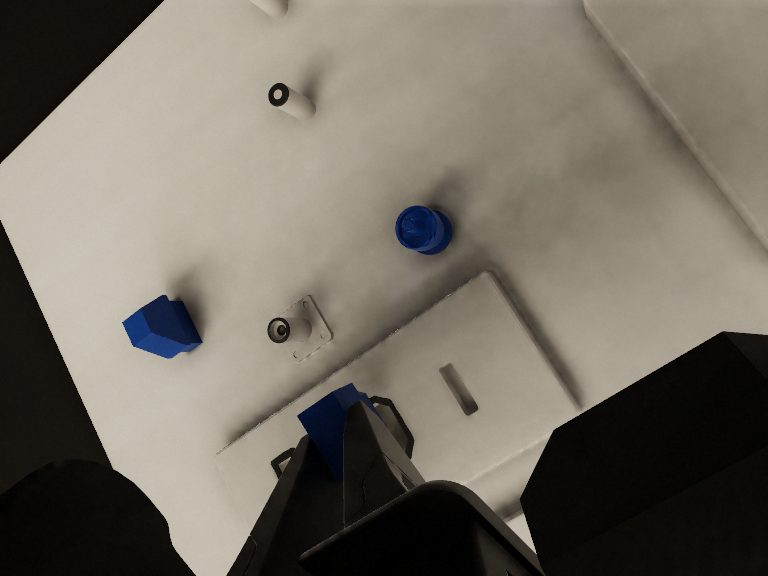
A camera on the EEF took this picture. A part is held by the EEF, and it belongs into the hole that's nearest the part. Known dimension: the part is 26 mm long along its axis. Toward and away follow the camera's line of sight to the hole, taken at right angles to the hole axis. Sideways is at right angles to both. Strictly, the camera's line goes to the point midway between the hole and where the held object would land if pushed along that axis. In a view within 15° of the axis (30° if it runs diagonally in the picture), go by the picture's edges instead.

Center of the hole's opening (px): (386, 430)
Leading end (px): (366, 417)
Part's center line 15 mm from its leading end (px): (349, 428)
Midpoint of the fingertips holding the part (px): (341, 431)
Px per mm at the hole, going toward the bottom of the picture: 3.3
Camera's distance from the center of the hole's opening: 22.0 cm
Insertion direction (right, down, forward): [0.38, 0.03, 0.92]
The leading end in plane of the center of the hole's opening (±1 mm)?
No
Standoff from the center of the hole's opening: 11.9 mm
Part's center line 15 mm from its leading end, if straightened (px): (344, 425)
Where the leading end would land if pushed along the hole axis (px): (381, 412)
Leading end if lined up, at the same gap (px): (371, 436)
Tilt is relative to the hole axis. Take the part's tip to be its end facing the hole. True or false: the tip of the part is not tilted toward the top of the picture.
False
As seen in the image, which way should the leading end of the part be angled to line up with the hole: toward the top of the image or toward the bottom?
bottom
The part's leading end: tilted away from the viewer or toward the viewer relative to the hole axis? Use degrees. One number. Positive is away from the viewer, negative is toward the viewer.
4
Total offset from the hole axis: 5.7 mm
